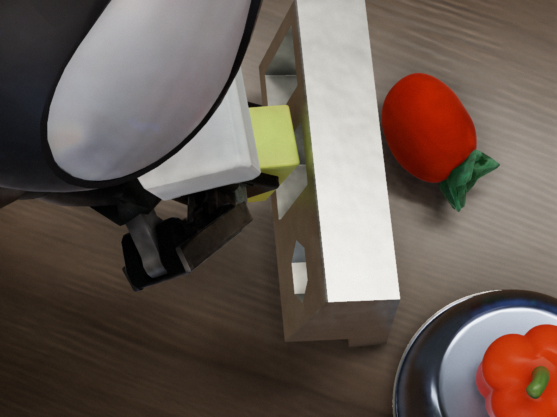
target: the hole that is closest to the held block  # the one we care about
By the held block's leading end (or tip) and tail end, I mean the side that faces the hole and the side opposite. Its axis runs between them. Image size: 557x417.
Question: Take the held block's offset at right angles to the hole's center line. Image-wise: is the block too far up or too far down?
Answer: Too far up

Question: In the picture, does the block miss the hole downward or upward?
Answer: It misses upward in the picture.

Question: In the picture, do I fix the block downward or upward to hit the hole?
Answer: Fix it downward in the picture.

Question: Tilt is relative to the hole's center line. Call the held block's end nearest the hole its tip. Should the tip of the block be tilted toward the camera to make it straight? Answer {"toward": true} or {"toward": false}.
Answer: {"toward": true}

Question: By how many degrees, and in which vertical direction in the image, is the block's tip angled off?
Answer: 4° up

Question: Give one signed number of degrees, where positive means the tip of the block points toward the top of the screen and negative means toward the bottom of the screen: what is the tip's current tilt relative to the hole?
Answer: 4

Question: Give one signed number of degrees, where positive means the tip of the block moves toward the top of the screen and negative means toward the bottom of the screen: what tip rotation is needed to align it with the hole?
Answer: -4
